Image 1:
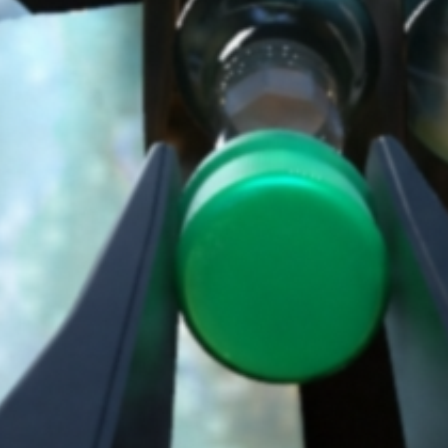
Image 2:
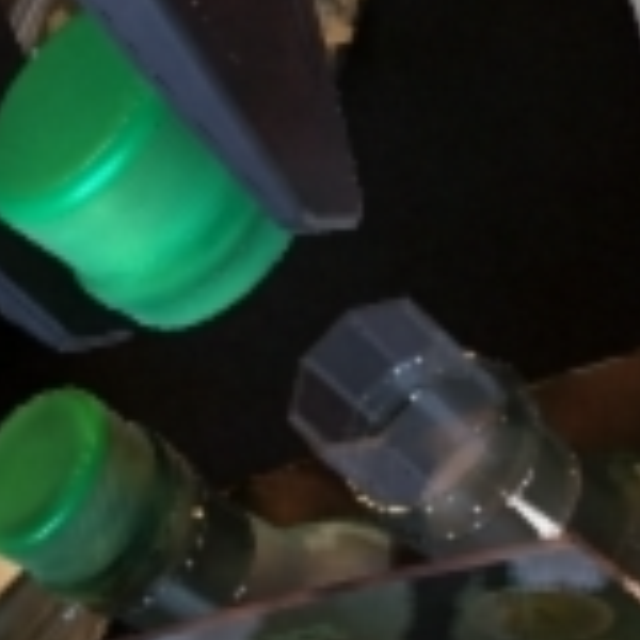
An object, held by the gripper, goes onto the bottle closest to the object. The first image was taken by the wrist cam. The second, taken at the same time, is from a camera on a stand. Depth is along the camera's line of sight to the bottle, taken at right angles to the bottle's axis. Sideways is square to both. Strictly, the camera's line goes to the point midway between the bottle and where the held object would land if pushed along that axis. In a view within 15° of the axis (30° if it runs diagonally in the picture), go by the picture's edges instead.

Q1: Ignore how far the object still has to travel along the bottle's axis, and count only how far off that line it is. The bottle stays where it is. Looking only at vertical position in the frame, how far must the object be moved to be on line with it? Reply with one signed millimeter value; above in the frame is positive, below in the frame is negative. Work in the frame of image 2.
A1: -1.6 mm
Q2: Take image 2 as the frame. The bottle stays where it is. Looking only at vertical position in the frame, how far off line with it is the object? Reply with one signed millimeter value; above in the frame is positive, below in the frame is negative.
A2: +1.6 mm
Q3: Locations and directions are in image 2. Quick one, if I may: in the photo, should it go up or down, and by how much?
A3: Down, 1.6 mm
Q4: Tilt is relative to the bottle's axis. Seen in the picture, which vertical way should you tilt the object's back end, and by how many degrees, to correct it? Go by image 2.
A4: Up, 3°
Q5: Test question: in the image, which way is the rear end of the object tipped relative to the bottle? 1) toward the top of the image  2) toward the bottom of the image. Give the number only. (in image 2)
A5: 2
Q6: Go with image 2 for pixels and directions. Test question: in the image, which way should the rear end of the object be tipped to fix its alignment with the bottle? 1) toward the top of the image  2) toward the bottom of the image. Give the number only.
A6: 1
